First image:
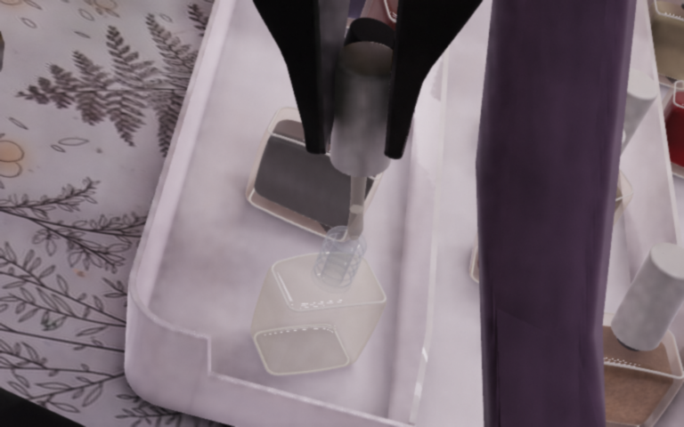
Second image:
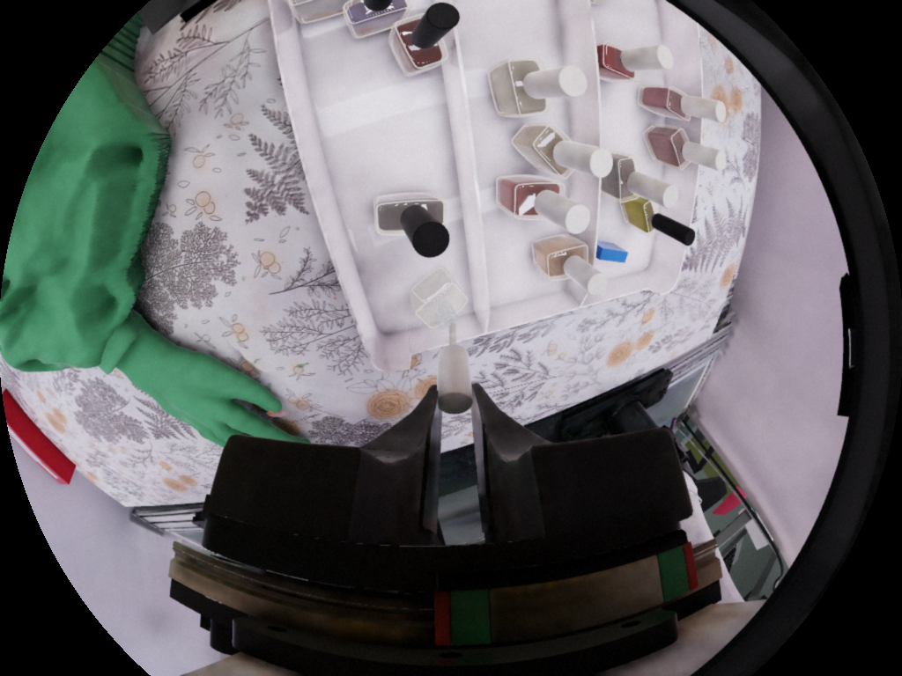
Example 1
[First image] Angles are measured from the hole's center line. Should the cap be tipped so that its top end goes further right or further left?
right
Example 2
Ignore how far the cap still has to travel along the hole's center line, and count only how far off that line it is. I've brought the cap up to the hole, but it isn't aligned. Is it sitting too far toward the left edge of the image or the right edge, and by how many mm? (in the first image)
The right edge, 1.6 mm
